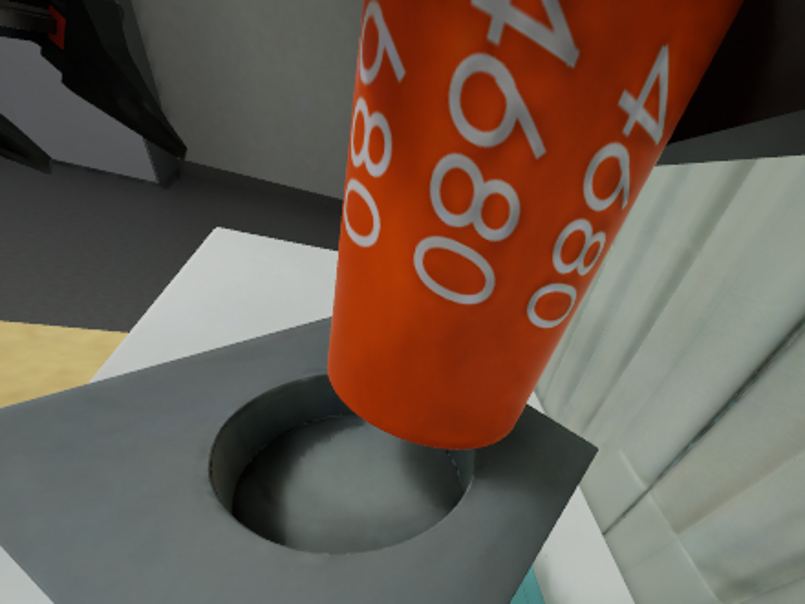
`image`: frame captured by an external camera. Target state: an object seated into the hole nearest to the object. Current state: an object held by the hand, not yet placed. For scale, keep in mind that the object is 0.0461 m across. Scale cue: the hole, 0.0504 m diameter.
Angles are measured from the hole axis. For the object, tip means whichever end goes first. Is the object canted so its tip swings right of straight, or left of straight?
Left
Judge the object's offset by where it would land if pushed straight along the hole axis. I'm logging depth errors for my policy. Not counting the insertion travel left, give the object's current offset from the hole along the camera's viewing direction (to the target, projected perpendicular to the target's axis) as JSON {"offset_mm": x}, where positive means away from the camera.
{"offset_mm": 15.2}
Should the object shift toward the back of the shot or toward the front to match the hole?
Toward the front
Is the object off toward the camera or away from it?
away
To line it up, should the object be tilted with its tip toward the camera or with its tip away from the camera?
Tilt it 4° with its tip away from the camera.
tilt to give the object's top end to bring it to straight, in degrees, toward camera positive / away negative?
+4°
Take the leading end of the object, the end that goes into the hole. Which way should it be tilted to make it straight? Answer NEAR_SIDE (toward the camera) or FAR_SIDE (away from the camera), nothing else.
FAR_SIDE
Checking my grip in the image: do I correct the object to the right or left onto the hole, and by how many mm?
Left, 14.3 mm
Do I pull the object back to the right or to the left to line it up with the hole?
left
